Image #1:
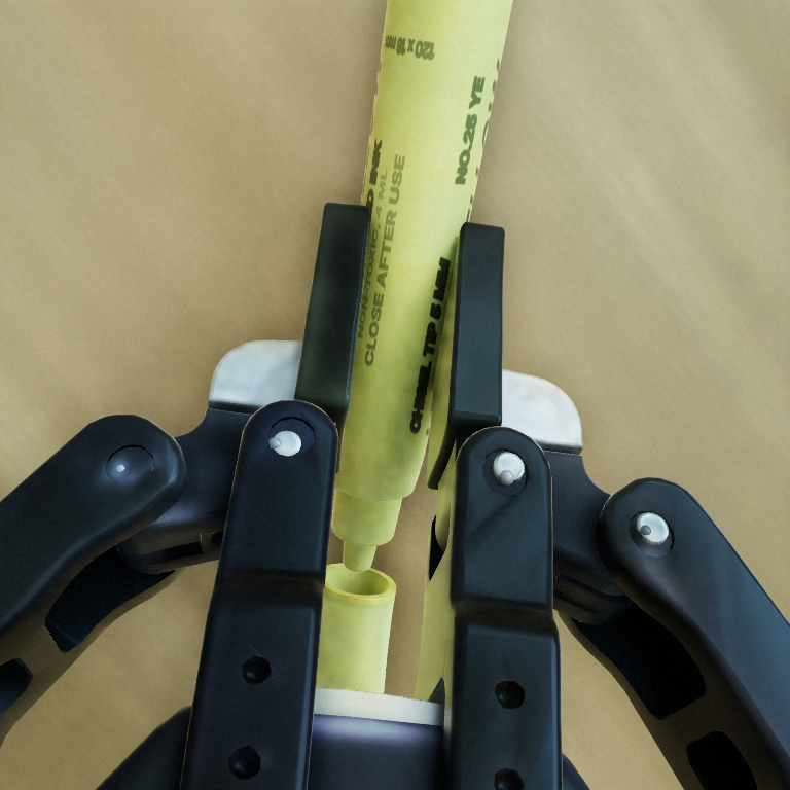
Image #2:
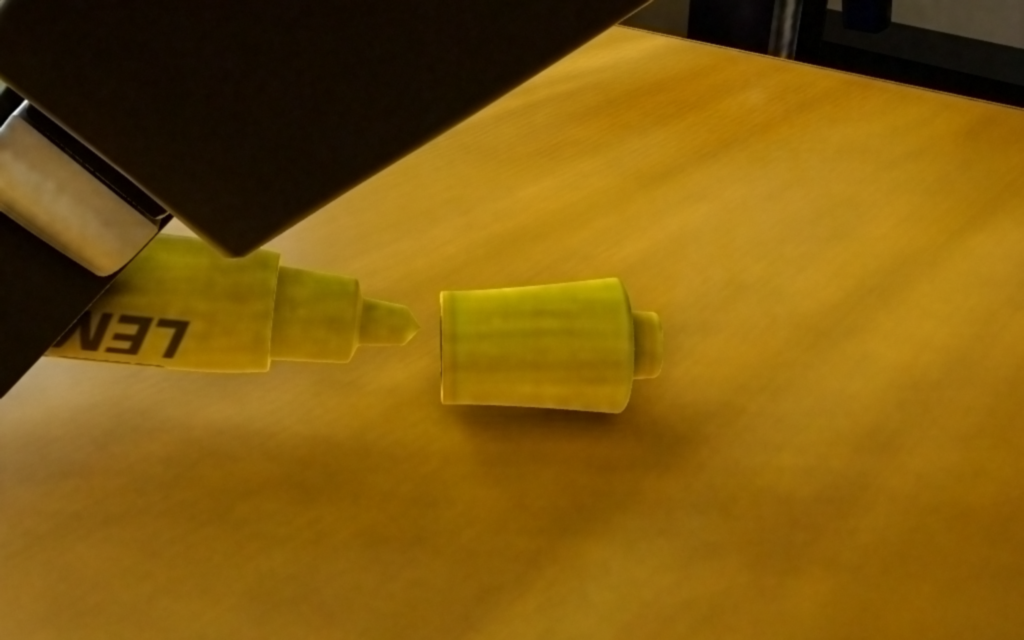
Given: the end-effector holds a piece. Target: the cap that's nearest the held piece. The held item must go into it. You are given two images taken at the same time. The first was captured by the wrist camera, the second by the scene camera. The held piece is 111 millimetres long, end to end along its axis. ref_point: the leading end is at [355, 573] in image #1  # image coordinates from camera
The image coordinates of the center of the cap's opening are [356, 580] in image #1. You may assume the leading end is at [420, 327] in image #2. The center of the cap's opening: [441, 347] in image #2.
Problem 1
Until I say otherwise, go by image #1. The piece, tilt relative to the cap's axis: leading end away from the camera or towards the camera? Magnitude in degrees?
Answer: Away, 9°

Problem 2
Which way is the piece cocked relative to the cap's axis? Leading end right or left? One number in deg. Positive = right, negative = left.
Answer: 1

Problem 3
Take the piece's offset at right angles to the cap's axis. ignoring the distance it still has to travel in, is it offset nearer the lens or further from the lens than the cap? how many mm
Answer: nearer the lens, 3.5 mm

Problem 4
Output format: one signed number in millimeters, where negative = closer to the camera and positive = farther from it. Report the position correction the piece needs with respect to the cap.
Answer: 3.5
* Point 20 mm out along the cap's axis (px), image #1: [375, 479]
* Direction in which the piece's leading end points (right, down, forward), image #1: [-0.16, 0.92, 0.35]
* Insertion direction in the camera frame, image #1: [-0.18, 0.96, 0.21]
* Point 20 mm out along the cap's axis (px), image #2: [291, 349]
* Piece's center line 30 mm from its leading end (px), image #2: [188, 302]
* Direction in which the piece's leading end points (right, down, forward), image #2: [0.98, 0.11, 0.18]
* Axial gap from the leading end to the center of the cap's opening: 2.8 mm
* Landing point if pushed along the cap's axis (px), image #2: [441, 327]
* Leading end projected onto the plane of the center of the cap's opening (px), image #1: [352, 587]

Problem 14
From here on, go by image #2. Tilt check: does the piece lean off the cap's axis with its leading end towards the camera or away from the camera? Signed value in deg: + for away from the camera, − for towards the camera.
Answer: 6

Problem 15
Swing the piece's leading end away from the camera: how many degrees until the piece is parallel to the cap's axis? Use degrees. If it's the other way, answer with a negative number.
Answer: -6
